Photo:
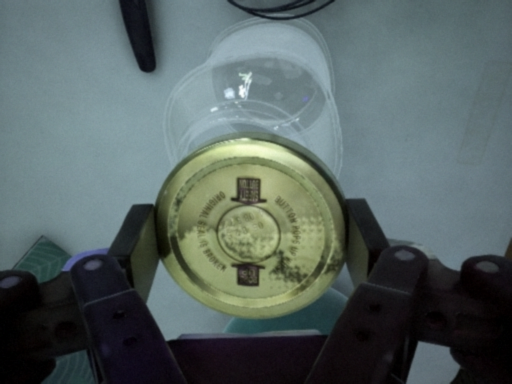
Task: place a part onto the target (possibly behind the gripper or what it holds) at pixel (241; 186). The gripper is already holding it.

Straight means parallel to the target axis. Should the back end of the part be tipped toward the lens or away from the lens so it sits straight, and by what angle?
Away from the lens, 8°

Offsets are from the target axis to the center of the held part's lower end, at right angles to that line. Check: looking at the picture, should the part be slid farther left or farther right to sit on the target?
Farther left

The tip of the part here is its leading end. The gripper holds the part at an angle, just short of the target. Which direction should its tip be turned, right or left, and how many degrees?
Left, 2 degrees
